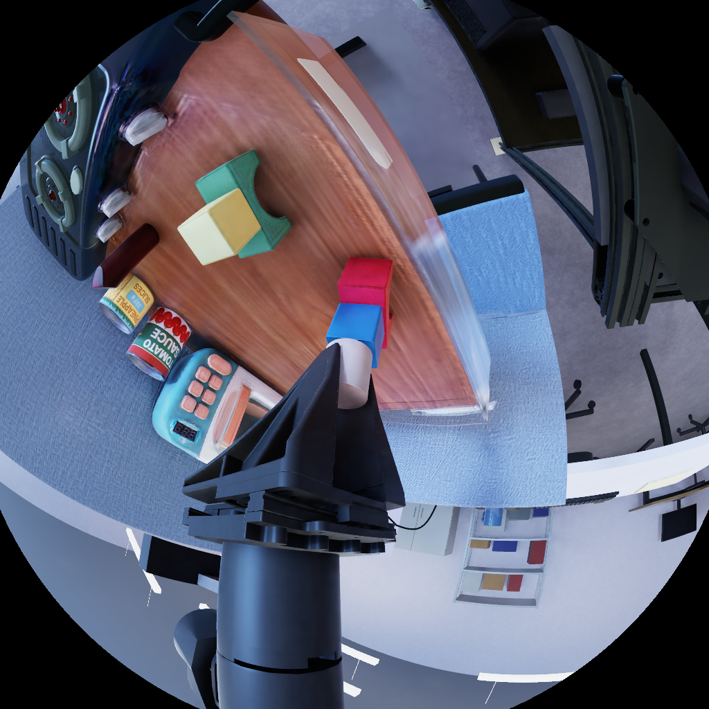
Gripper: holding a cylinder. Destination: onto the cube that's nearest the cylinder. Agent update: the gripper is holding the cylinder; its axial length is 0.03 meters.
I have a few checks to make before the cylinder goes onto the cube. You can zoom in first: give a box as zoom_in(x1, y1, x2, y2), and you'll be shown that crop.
zoom_in(290, 300, 410, 420)
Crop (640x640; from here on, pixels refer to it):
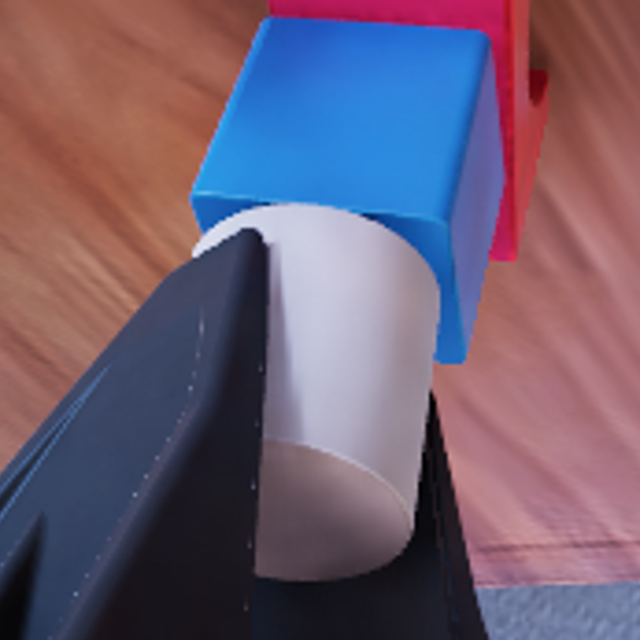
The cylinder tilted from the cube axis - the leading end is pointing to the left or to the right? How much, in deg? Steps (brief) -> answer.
Leading end at [314, 288]
20 mm back along its center line: [286, 434]
If it were straight, that would be at [266, 439]
The difference has a component of 17.0 px to the right
At about 9.54 px/mm, that's 17.0 / 9.54 = 1.8 mm
Its rear end leans asin(1.8 / 20) = 5° that way, so its leading end points to the left
=> 5° left
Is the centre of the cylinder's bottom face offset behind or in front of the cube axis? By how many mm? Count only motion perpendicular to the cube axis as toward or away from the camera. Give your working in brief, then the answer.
Leading end at [314, 288], cube at [333, 284]
Gap along the axis ≈ 3.1 mm
Pushed straight on, it lands at [321, 266]
Its miss has a component of 13.8 px toward the viewer
Scale that way ≈ 4.78 px/mm
Offset = 13.8 / 4.78 = 2.9 mm
=> 2.9 mm in front
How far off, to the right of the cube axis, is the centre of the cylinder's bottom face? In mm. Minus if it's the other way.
-1.9
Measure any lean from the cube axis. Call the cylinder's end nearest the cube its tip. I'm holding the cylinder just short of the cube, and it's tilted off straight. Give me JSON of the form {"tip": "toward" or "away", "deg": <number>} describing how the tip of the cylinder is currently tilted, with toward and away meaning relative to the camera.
{"tip": "away", "deg": 6}
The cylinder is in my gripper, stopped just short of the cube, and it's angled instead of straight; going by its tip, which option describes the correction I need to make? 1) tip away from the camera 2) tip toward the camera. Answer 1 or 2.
2
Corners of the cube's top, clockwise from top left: [185, 193], [448, 220], [468, 368], [237, 337]
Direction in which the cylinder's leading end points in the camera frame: [0.14, -0.77, 0.63]
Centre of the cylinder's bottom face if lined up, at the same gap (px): [326, 306]
